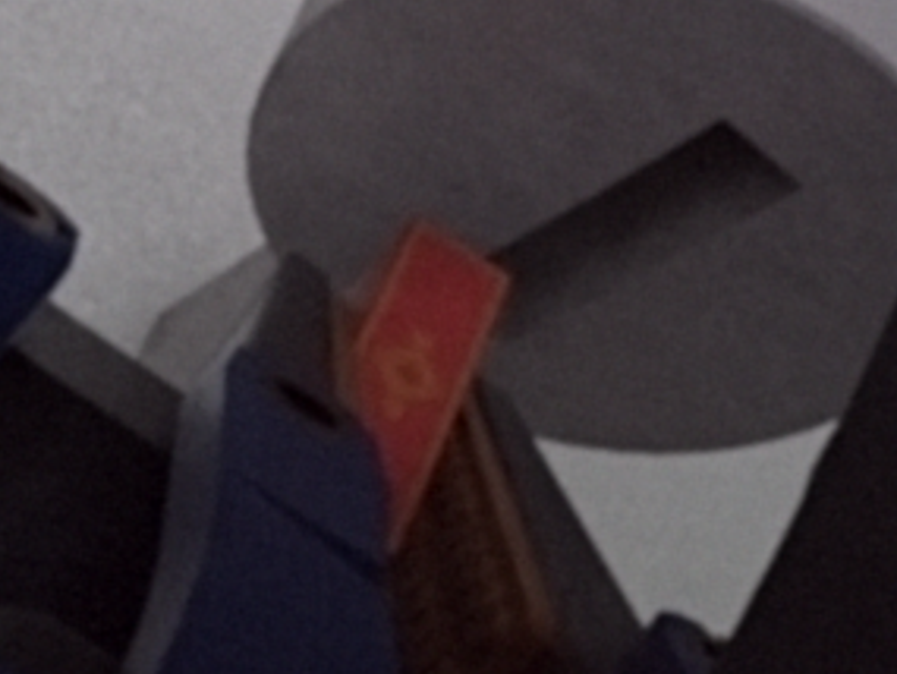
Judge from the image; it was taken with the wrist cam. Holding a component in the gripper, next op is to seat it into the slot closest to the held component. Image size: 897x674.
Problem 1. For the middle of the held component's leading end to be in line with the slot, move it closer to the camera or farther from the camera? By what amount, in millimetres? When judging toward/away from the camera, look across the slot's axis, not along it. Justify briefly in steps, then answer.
Leading end at (353, 359), slot at (598, 246)
Gap along the axis ≈ 17.0 mm
Pushed straight in, it lands at (400, 234)
Its miss has a component of 43.1 px farther from the camera
Scale that way ≈ 6.22 px/mm
Offset = 43.1 / 6.22 = 6.9 mm
So: 6.9 mm closer
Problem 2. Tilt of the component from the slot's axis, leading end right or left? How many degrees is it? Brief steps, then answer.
Leading end at (353, 359)
10 mm back along its center line: (317, 432)
If it were straight, that would be at (322, 439)
The difference has a component of 7.0 px left
At about 10.66 px/mm, that's 7.0 / 10.66 = 0.7 mm
Its back end leans asin(0.7 / 10) = 4° that way, so its leading end points right
So: 4° right
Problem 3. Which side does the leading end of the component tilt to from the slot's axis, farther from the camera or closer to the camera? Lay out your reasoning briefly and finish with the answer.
If it were straight, the component would be seen about 56° from end-on
It's seen about 51° from end-on
Its back end leans 56 - 51 = 5° closer to the camera, so its leading end points farther from the camera
So: farther
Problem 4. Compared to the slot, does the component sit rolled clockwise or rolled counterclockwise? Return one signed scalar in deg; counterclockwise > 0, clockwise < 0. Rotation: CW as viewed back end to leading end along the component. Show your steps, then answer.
Across its leading end, its midline runs from (309, 330) to (397, 386)
Matched to the slot, that would run from (315, 326) to (391, 391)
So it's rolled about 12° counterclockwise
So: +12
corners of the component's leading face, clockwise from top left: (416, 214), (513, 276), (302, 473), (222, 422)
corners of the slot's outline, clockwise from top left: (418, 293), (723, 116), (804, 186), (494, 349)
